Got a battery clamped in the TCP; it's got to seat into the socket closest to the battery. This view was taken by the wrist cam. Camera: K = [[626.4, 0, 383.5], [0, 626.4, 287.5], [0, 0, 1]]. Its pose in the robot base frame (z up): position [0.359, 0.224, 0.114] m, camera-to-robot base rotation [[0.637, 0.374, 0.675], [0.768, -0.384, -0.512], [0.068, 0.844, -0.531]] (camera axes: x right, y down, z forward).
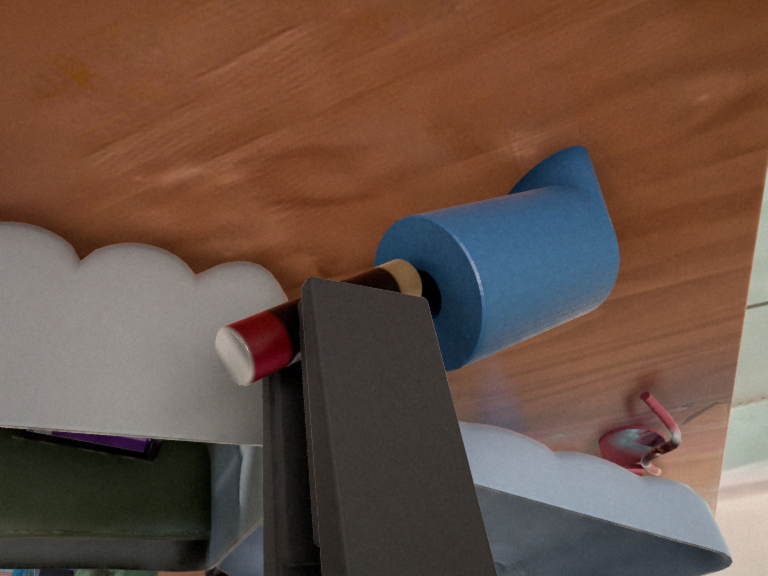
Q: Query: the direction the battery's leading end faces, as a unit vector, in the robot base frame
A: [0.78, 0.28, -0.56]
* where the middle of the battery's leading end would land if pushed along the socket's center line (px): (419, 277)
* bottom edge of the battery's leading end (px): (416, 301)
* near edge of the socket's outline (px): (439, 290)
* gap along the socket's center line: 0.0030 m
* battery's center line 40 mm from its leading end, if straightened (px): (236, 330)
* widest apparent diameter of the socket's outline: 53 px
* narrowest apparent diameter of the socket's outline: 34 px
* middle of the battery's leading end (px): (408, 280)
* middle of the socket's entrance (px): (422, 295)

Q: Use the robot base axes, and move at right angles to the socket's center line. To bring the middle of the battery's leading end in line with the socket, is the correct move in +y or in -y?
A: -y

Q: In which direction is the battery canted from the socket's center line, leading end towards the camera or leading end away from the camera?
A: away

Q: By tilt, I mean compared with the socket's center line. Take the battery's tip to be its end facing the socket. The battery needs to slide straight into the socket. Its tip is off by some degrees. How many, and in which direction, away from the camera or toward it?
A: 6 degrees, away from the camera.

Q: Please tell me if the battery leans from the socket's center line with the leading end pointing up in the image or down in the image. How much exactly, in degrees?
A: up, 5°
